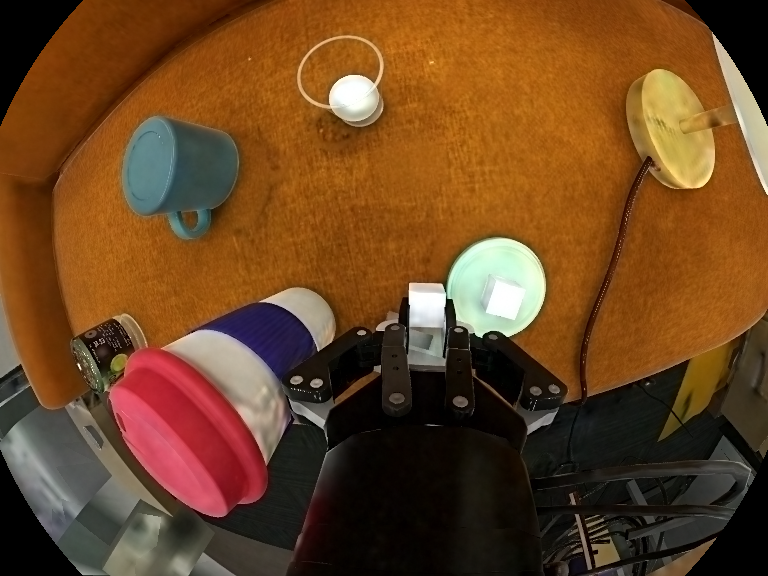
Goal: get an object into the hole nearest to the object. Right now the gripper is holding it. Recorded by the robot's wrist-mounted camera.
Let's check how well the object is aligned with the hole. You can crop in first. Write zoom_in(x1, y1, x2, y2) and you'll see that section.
zoom_in(370, 270, 490, 390)
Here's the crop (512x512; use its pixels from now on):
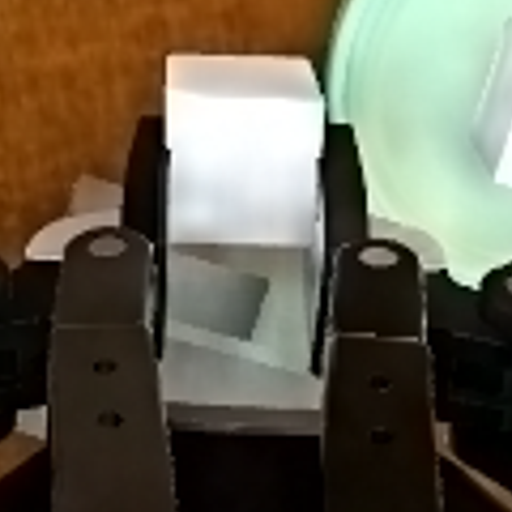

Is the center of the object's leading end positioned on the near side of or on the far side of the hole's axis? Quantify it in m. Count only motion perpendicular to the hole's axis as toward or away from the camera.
0.000 m

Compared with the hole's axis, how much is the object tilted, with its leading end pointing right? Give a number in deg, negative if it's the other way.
15

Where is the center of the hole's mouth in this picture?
[206, 294]

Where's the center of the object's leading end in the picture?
[234, 214]

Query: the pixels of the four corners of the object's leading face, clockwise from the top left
[162, 185], [298, 189], [313, 247], [161, 243]

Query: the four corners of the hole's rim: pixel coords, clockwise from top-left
[140, 242], [272, 280], [278, 350], [131, 308]

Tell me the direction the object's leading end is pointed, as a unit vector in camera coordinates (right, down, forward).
[-0.01, 0.95, 0.30]

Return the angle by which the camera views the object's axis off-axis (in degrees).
66

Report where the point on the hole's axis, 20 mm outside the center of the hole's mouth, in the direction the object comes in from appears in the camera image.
[243, 192]

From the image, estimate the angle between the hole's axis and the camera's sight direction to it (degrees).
64

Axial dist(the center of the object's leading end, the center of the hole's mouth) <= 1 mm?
no

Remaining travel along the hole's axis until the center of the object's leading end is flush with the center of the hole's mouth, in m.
0.016 m

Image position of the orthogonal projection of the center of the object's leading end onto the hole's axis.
[235, 214]

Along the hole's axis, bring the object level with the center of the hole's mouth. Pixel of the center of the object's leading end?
[205, 294]
